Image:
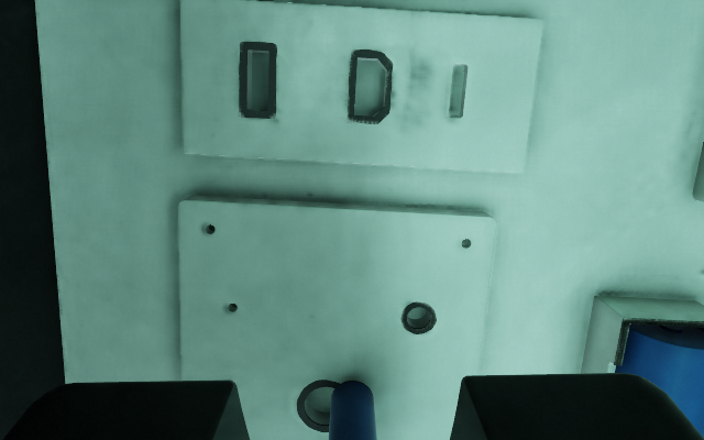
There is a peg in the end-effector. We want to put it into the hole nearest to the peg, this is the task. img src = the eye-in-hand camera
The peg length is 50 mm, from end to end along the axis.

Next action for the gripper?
Shift the peg 10 mm left and 5 mm to the far side. Then guide it straight in.

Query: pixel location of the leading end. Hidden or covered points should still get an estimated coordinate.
(352, 399)

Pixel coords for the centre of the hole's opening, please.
(326, 406)

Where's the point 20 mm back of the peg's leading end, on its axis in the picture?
(352, 432)

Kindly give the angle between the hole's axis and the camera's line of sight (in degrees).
33.8°

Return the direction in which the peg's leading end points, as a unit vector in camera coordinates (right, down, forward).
[-0.01, -0.20, 0.98]

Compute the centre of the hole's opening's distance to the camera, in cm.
20.1 cm

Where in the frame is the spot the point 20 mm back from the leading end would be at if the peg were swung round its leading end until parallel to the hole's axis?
(352, 433)

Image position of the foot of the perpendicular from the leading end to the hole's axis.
(325, 409)

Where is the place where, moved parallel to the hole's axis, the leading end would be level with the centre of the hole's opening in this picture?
(352, 396)

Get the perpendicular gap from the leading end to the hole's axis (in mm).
11 mm
